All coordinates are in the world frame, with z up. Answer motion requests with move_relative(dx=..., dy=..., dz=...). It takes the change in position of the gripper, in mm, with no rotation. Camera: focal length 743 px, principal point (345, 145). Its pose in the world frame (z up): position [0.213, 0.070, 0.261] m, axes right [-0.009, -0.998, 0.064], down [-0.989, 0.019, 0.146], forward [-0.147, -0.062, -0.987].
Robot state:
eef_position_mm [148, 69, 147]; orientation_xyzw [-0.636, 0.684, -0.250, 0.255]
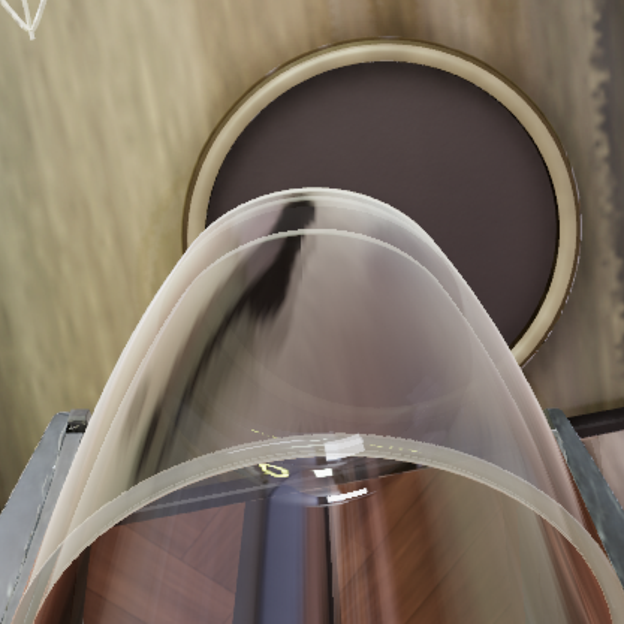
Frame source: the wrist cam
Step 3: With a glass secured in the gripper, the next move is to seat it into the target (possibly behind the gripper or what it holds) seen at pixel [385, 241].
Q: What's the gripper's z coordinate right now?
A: 147 mm
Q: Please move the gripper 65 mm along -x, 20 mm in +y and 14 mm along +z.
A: move_relative(dx=-65, dy=20, dz=14)
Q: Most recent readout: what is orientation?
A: [-0.636, 0.684, -0.250, 0.255]
